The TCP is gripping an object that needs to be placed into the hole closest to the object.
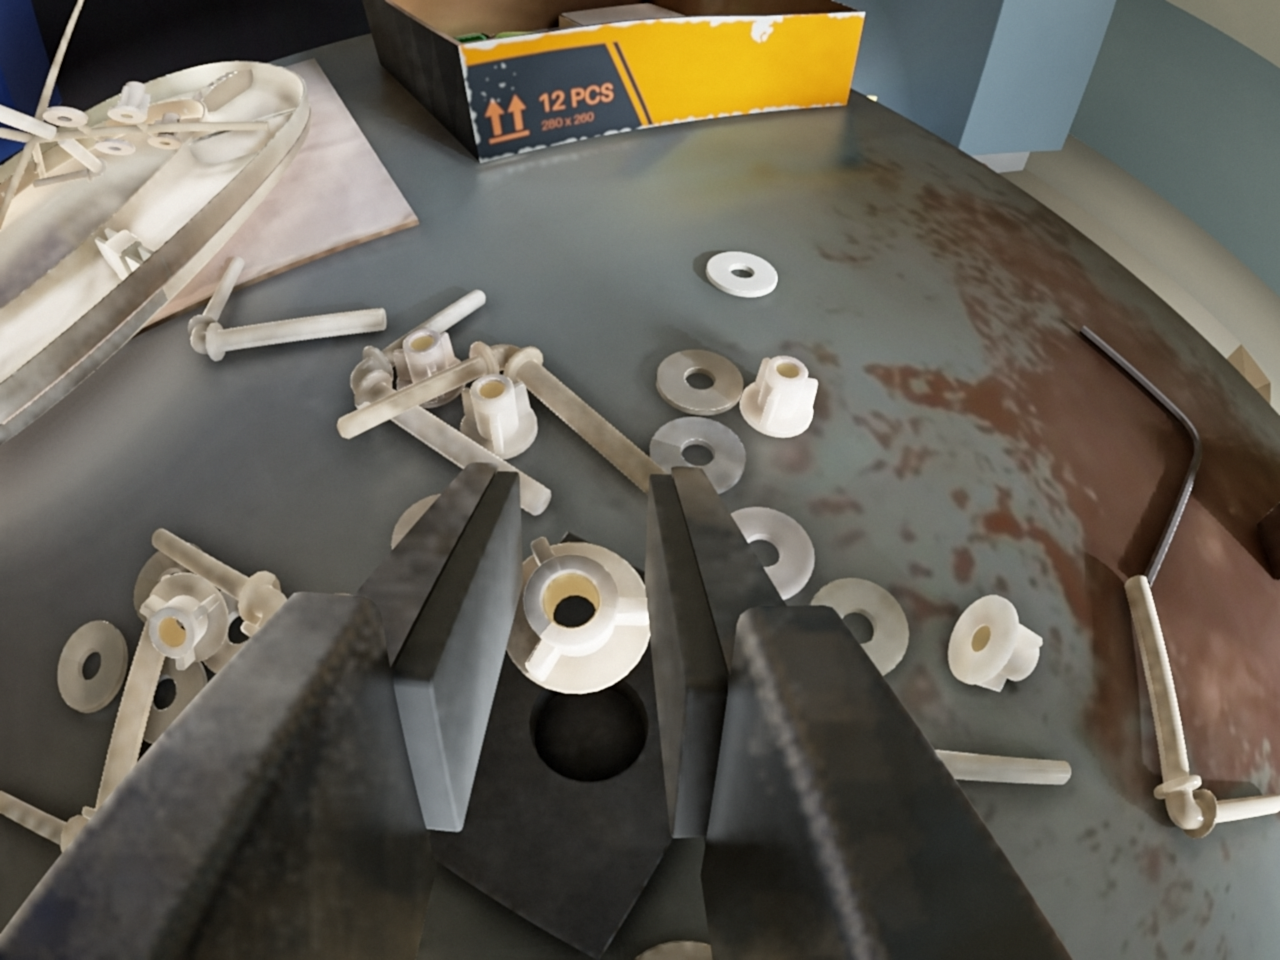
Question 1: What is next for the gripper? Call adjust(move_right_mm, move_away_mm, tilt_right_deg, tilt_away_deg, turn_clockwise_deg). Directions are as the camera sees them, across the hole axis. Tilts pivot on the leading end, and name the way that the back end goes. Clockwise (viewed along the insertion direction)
adjust(0.5, -7.5, 1, 17, 0)

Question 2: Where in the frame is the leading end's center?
(575, 618)

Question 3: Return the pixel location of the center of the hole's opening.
(588, 724)

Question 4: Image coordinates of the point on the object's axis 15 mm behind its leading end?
(572, 603)

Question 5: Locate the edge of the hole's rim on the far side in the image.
(583, 669)

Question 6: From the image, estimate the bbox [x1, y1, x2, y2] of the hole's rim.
[529, 669, 648, 781]

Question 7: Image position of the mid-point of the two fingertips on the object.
(583, 529)

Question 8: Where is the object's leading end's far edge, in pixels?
(569, 545)

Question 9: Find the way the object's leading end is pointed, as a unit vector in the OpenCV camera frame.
[-0.07, 0.34, 0.94]

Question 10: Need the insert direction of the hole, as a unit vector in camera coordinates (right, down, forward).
[-0.05, 0.60, 0.80]

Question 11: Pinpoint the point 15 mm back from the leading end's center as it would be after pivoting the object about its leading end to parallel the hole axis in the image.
(571, 573)

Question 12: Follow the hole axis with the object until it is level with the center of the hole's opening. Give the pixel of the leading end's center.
(582, 690)

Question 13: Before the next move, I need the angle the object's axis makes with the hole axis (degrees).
17°
